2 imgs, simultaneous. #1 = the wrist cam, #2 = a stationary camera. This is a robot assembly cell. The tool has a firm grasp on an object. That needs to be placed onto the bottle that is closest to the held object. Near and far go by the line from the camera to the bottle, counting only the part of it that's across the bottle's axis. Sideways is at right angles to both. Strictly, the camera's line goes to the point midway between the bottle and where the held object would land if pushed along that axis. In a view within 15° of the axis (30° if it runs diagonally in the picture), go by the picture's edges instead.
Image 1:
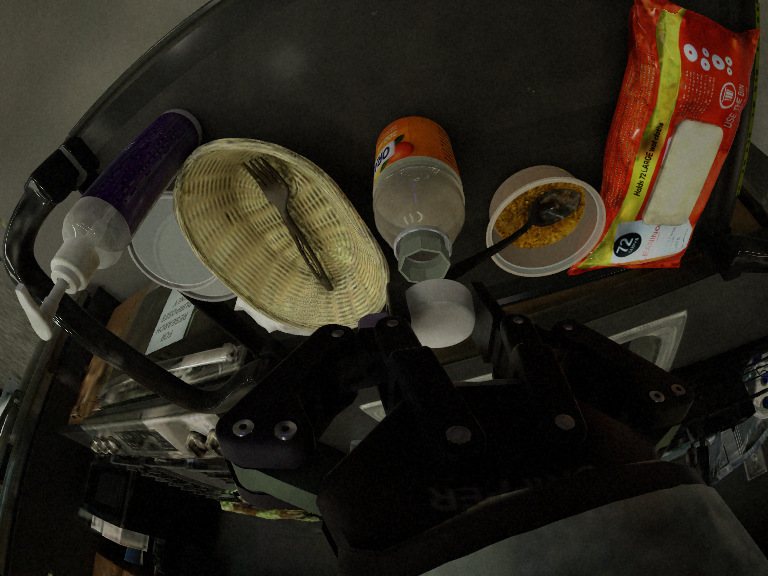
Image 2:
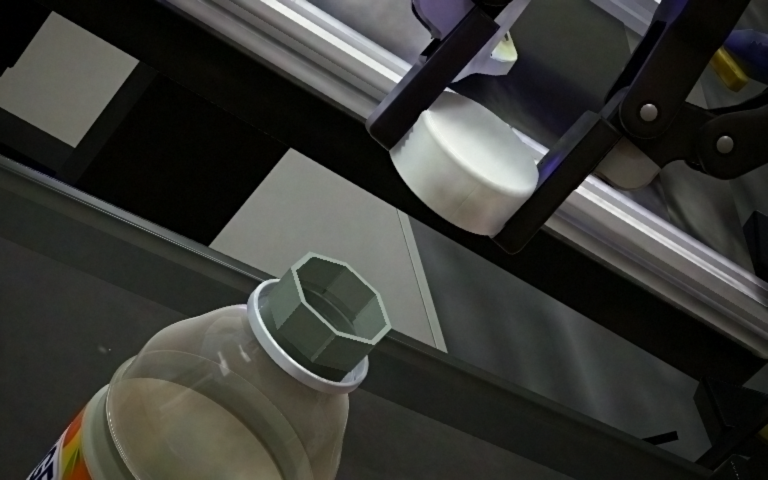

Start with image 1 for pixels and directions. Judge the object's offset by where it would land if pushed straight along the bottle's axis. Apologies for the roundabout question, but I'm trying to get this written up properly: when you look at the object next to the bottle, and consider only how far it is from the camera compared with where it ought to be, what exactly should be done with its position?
Move it farther from the camera
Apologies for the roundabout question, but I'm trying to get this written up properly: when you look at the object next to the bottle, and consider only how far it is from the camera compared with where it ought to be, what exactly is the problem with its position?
It's too close to the camera
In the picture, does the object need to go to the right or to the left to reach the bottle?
It needs to go to the left.
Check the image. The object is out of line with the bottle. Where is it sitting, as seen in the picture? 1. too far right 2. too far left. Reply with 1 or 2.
1
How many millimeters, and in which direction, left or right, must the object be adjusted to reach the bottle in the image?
3.8 mm, left
